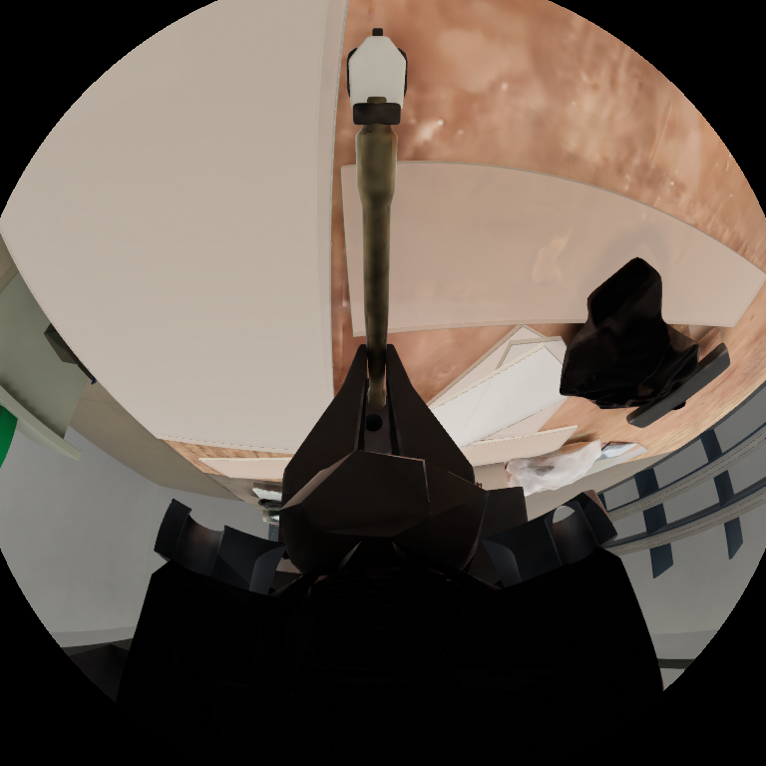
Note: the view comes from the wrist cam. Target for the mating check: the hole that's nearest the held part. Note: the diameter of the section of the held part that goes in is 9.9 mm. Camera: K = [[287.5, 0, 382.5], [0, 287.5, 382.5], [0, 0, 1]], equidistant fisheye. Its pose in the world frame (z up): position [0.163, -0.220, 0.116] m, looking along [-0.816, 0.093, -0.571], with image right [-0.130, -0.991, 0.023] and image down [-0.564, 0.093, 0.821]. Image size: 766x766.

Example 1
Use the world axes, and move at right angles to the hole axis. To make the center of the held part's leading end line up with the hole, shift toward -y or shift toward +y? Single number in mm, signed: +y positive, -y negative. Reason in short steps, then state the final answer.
Move to the right ≈ -2.3 mm, along [-0.16, -0.99, 0.02]
Move away from the viewer ≈ -2.6 mm, along [0.00, -0.02, -1.00]
y: -2.3 × -0.99 + -2.6 × -0.02 = 2.3 mm
Answer: 2.3

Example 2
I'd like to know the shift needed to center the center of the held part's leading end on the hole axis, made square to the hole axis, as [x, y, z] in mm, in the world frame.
[0.4, 2.3, 2.6]

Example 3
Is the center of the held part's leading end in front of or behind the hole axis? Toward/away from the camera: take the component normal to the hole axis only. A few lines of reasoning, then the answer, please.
Leading end at (377, 402), hole at (373, 422)
Gap along the axis ≈ 20.0 mm
Pushed straight in, it lands at (376, 418)
Its miss has a component of 3.7 px away from the viewer
Scale that way ≈ 1.41 px/mm
Offset = 3.7 / 1.41 = 2.6 mm
Answer: Behind

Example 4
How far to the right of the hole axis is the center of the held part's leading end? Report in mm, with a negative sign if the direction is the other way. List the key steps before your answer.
Leading end at (377, 402), hole at (373, 422)
Gap along the axis ≈ 20.0 mm
Pushed straight in, it lands at (376, 418)
Its miss has a component of 3.6 px to the right
Scale that way ≈ 1.59 px/mm
Offset = 3.6 / 1.59 = 2.3 mm
Answer: 2.3

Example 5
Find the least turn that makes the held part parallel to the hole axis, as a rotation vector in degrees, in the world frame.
[-1, -4, -1]

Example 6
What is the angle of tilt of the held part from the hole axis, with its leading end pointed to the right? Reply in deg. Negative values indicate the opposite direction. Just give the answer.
1

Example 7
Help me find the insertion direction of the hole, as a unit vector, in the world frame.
[-0.99, 0.16, 0.00]

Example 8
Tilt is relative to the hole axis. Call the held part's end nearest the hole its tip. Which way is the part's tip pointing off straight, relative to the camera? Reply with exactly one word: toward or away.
toward

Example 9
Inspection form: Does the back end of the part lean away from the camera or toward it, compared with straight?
The back end leans 4° away from the camera.
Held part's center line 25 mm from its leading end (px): (376, 374)
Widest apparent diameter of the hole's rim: 20 px
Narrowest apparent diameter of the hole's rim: 17 px
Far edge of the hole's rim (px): (373, 413)
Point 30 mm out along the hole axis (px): (372, 397)
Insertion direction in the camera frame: [-0.03, 0.57, 0.82]
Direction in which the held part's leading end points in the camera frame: [-0.01, 0.62, 0.78]
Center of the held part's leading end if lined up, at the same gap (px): (372, 406)
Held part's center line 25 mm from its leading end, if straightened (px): (377, 376)
